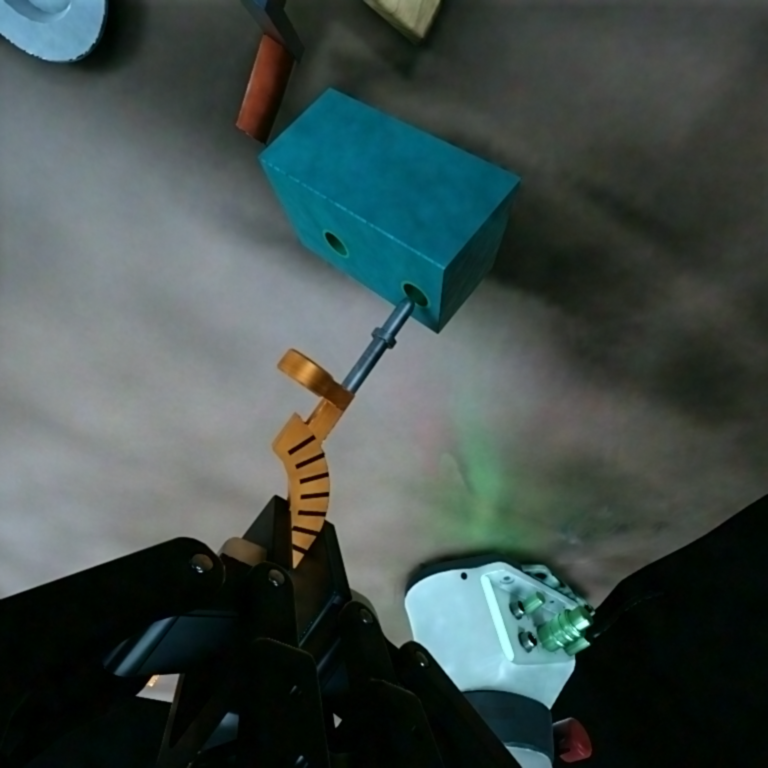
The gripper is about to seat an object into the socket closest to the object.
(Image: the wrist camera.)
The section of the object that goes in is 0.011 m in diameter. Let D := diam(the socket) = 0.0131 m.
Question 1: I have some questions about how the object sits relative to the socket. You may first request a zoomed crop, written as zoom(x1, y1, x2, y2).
zoom(350, 270, 450, 370)
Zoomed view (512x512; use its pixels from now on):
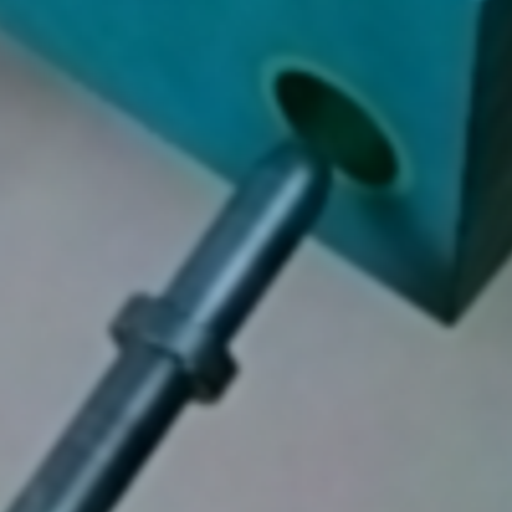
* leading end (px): [309, 158]
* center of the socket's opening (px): [335, 128]
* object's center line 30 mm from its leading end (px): [105, 445]
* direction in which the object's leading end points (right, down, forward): [0.56, -0.81, 0.14]
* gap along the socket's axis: 3.4 mm
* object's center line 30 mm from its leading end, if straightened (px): [81, 426]
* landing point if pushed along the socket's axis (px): [334, 128]
